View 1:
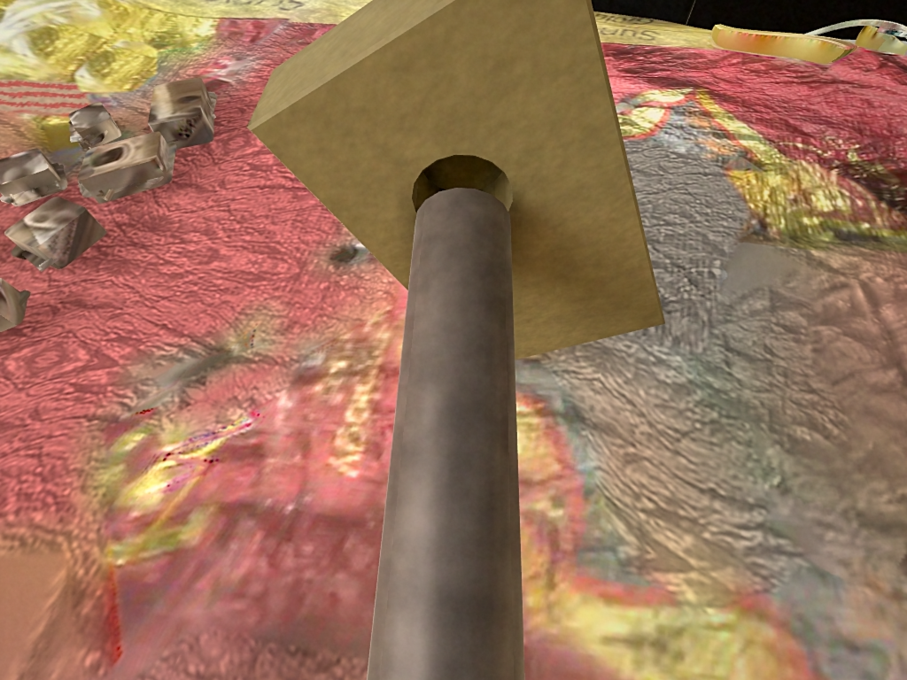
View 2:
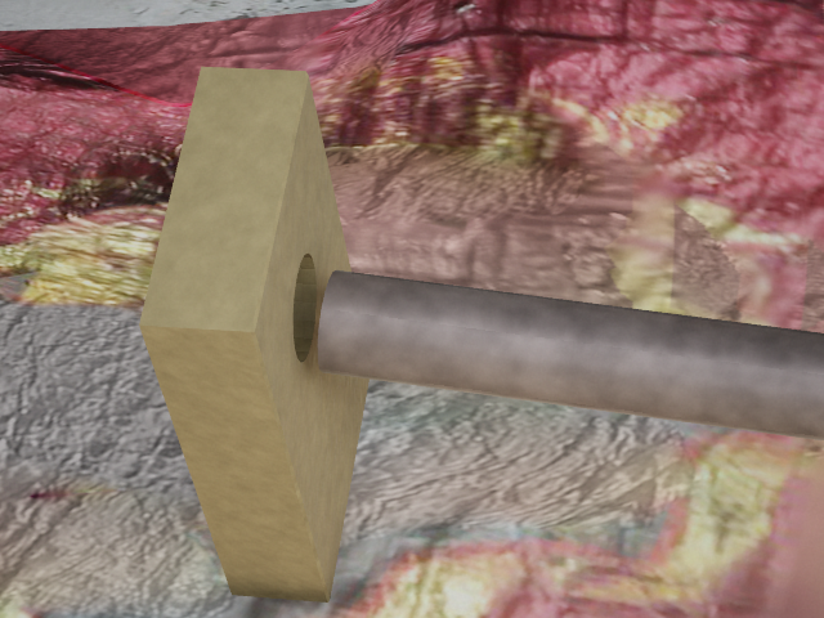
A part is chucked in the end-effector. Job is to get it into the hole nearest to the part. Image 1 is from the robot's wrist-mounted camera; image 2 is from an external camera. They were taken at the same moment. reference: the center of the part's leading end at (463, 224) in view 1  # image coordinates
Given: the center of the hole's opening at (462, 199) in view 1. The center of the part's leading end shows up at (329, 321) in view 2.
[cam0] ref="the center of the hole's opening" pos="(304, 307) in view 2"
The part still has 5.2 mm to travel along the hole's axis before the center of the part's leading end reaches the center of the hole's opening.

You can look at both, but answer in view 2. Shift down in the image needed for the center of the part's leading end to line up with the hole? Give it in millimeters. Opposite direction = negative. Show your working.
Leading end at (329, 321), hole at (304, 307)
Gap along the axis ≈ 5.2 mm
Pushed straight in, it lands at (305, 319)
Its miss has a component of 12.0 px down in the image
Scale that way ≈ 4.64 px/mm
Offset = 12.0 / 4.64 = 2.6 mm
=> -2.6
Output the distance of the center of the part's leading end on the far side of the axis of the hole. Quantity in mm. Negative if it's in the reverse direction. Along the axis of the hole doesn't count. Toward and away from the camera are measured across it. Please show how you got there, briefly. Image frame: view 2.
View 2: leading end at (329, 321), hole at (304, 307)
View 1: leading end at (463, 224), hole at (462, 199)
Let g be the gap along the axis, d the offset away from view 2's camera, and s the offset downward in view 2
s ≈ 2.6 mm
In view 2 it looks 5.4 mm out along the axis: 0.98 g + 0.21 d = 5.4
In view 1 it looks 0.2 mm across the axis (right is positive): 0.88 d - 0.48 s = 0.2
Solving: g = 5.2 mm, d = 1.6 mm
=> +1.6
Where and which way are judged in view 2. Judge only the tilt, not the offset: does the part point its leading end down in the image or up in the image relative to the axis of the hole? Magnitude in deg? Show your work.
Leading end at (329, 321)
50 mm back along its center line: (558, 351)
If it were straight, that would be at (559, 334)
The difference has a component of 17.1 px down in the image
At about 4.7 px/mm, that's 17.1 / 4.7 = 3.6 mm
Its rear end leans asin(3.6 / 50) = 4° that way, so its leading end points up in the image
=> 4° up
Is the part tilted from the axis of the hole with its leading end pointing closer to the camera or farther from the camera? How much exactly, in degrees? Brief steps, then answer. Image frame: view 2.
If it were straight, the part would be seen about 79° from end-on
It's seen about 79° from end-on
Its rear end leans 79 - 79 = 0°
=> 0°
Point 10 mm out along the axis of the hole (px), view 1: (462, 229)
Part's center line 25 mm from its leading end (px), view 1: (459, 315)
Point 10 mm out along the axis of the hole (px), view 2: (350, 310)
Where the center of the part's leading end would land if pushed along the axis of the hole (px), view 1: (463, 209)
